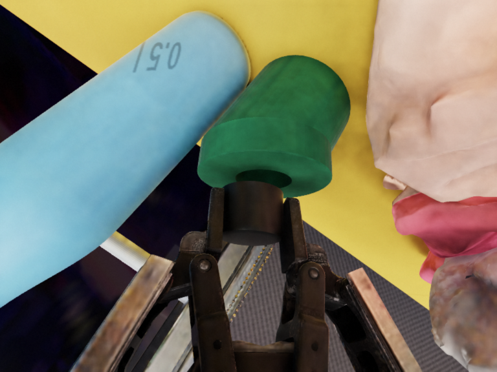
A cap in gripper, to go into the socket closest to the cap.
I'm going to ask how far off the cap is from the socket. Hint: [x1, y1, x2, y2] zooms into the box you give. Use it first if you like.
[180, 110, 340, 270]
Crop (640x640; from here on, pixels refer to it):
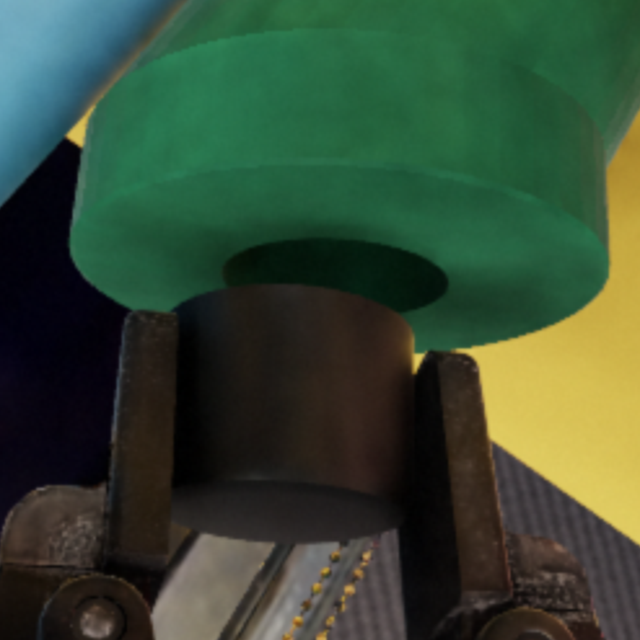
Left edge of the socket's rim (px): [221, 275]
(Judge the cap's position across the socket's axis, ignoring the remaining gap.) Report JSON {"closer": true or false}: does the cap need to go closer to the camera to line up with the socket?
{"closer": false}
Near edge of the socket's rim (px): [339, 238]
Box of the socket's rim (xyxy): [221, 238, 448, 317]
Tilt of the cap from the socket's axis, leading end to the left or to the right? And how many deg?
Left, 1 degree
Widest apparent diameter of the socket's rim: 227 px
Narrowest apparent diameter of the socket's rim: 78 px
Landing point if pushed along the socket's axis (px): [294, 241]
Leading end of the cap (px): [287, 337]
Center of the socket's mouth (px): [334, 281]
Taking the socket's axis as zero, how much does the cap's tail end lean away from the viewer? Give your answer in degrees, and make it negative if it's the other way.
-5
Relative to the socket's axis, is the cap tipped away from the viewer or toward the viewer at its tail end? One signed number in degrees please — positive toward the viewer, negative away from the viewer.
5
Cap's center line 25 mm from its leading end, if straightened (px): [276, 504]
